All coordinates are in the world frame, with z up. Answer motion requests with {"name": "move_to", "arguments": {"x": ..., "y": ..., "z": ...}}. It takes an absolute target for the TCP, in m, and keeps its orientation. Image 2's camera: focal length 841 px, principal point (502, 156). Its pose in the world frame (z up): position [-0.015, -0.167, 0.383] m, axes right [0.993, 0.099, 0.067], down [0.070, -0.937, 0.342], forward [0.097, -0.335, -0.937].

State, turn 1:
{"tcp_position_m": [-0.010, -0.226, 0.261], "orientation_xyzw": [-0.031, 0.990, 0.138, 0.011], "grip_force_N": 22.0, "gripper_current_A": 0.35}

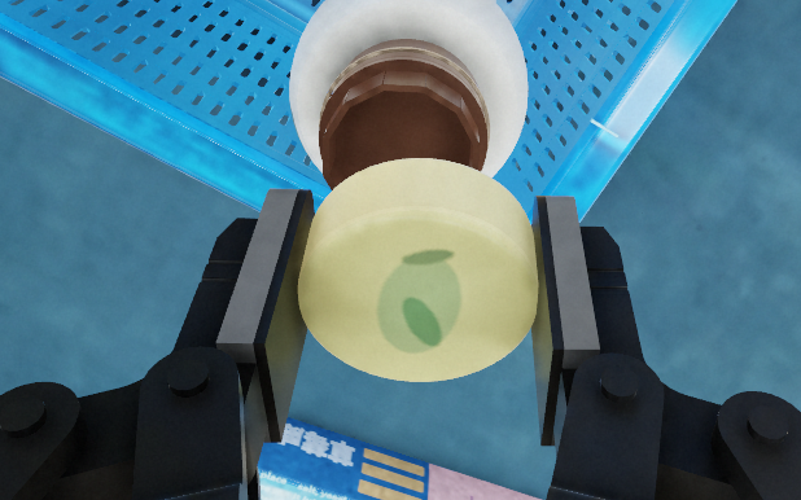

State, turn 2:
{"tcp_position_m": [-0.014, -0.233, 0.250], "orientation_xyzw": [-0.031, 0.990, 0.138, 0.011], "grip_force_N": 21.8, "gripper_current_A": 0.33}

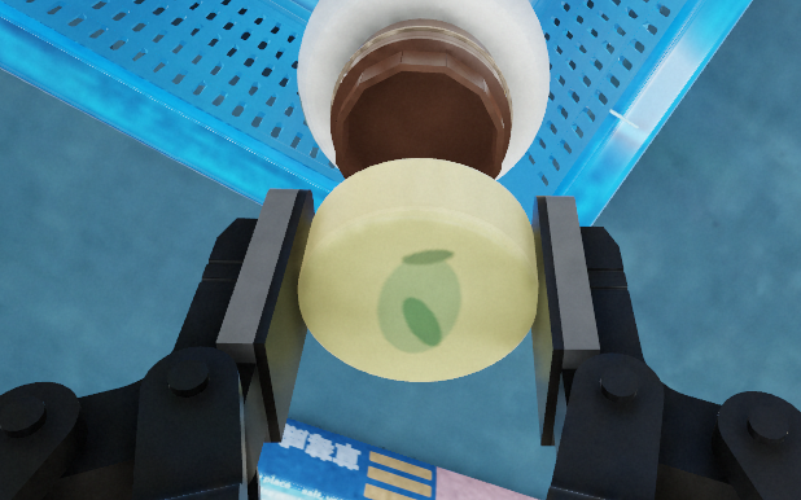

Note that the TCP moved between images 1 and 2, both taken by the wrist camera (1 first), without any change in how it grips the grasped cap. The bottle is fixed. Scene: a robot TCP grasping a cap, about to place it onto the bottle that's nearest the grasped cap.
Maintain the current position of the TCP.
{"name": "move_to", "arguments": {"x": -0.014, "y": -0.233, "z": 0.250}}

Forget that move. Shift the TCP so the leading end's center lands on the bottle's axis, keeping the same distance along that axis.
{"name": "move_to", "arguments": {"x": -0.016, "y": -0.222, "z": 0.250}}
